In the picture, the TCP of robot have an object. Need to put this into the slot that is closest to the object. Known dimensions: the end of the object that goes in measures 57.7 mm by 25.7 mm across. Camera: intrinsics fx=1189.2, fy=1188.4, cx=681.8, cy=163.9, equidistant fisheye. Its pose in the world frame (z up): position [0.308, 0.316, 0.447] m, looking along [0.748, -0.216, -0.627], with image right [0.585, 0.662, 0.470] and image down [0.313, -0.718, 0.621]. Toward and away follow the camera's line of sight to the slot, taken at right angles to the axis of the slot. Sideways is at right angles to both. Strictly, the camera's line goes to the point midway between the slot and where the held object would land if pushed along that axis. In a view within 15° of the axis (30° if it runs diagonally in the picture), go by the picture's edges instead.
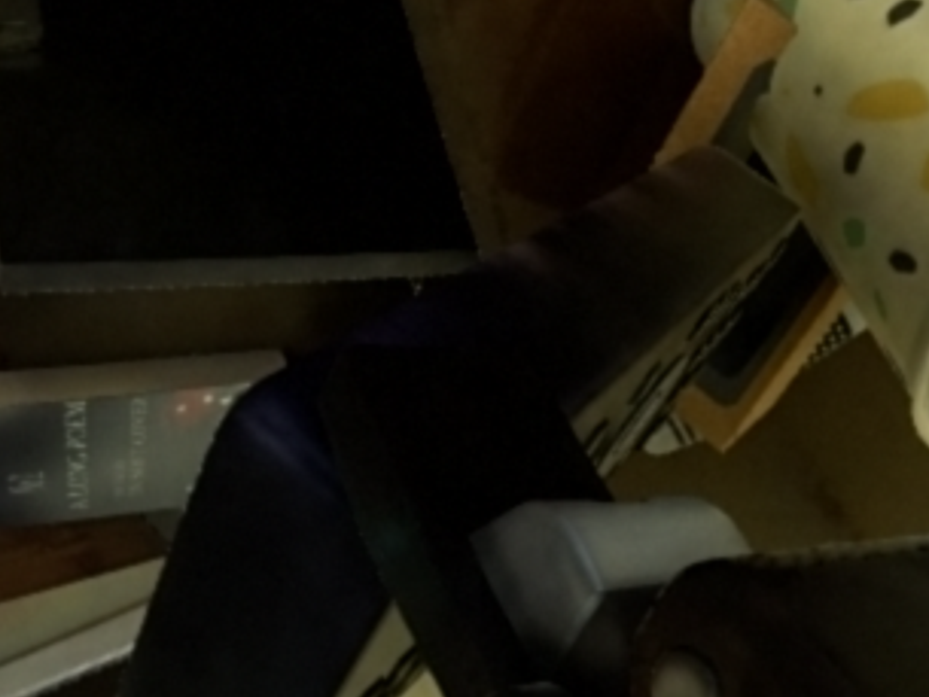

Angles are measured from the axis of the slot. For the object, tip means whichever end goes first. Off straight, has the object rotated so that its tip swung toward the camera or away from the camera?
Away from the camera
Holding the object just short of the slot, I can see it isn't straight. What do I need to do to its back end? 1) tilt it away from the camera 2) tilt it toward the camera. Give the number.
1
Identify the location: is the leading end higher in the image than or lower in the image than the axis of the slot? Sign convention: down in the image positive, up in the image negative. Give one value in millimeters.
0.6
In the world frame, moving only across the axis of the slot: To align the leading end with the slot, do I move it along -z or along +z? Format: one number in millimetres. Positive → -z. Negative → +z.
-1.1
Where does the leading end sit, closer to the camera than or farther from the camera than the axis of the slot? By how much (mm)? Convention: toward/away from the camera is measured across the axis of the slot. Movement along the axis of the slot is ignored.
4.8 mm farther
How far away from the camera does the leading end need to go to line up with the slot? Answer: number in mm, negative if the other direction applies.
-4.8
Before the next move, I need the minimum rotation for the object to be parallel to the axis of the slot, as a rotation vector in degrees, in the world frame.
[5, -5, 6]
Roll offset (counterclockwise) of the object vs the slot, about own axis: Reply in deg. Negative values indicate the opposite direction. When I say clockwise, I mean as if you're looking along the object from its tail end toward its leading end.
0.5
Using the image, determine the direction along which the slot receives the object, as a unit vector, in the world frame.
[0.85, 0.28, -0.45]
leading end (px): [688, 282]
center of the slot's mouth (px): [747, 240]
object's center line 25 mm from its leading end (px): [642, 320]
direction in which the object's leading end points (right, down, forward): [0.33, -0.19, 0.92]
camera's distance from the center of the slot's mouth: 25.4 cm
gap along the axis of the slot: 20.8 mm
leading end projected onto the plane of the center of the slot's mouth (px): [733, 253]
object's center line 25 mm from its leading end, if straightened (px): [624, 322]
